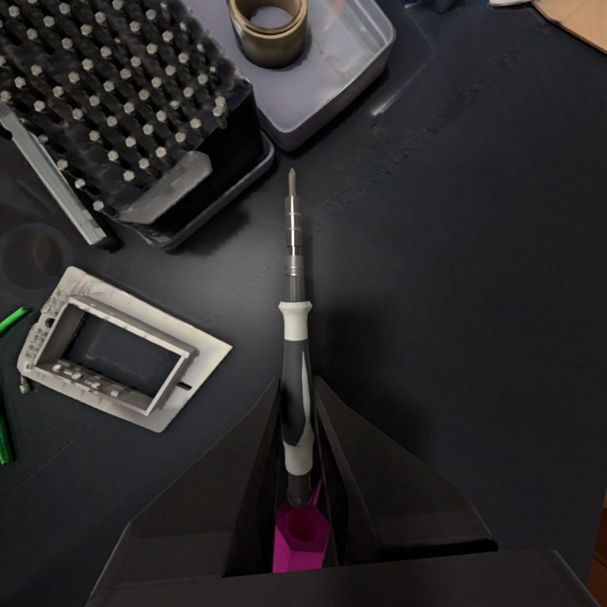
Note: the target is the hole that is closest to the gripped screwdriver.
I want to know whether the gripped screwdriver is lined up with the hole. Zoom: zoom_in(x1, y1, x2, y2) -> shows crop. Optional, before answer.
zoom_in(220, 410, 400, 590)
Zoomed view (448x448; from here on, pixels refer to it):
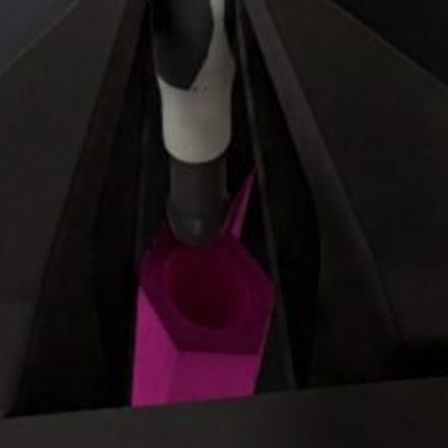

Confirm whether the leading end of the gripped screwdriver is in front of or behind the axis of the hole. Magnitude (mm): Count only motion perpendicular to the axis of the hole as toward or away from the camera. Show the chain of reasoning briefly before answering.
Leading end at (199, 218), hole at (206, 282)
Gap along the axis ≈ 5.7 mm
Pushed straight in, it lands at (192, 245)
Its miss has a component of 28.5 px away from the viewer
Scale that way ≈ 4.45 px/mm
Offset = 28.5 / 4.45 = 6.4 mm
Answer: behind, 6.4 mm

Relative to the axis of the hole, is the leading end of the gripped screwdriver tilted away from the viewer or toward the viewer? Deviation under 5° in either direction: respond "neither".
away
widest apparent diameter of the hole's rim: 96 px
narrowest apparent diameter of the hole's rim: 76 px
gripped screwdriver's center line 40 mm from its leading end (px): (194, 34)
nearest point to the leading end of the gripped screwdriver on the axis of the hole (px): (213, 252)
